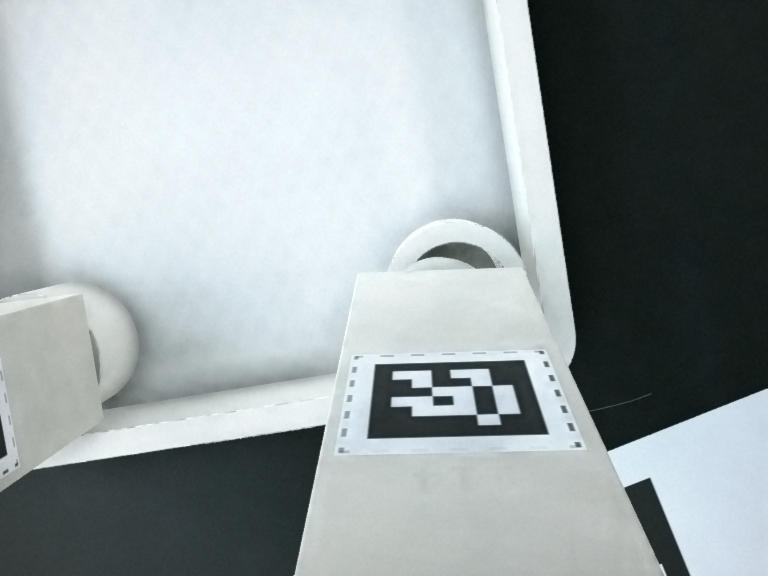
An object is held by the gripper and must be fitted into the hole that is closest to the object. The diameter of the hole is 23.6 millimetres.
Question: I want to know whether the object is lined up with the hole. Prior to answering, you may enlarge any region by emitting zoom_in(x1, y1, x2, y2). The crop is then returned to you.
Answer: zoom_in(210, 130, 580, 500)
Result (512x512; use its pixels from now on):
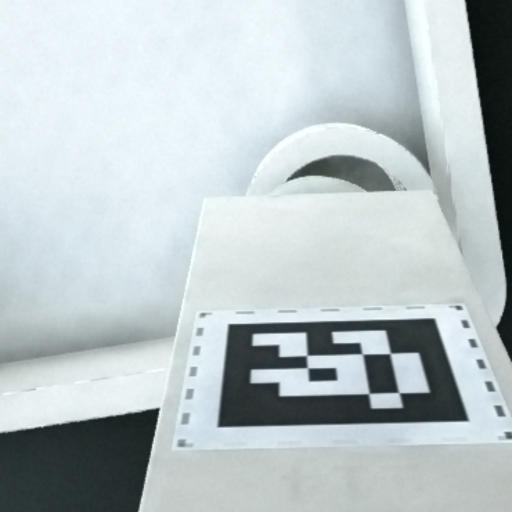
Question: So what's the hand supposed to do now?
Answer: Tilt the object's back end 12° toward the top of the picture, pivoting on its leading end. Move the object 0.44 cm right. Then guide it straight in.
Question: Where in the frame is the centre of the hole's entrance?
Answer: (340, 230)
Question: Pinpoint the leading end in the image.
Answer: (314, 234)
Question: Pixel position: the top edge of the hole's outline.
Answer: (341, 155)
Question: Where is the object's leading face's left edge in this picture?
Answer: (250, 234)
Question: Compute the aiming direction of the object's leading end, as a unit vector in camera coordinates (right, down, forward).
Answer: [0.03, -0.32, 0.95]
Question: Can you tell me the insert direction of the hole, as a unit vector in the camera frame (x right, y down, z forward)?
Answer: [0.04, -0.11, 0.99]
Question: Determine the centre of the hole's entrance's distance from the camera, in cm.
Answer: 17.6 cm
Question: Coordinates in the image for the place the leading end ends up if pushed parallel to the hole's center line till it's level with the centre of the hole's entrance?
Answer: (313, 231)
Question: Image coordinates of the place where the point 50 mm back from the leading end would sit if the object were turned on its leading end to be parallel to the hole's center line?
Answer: (324, 291)
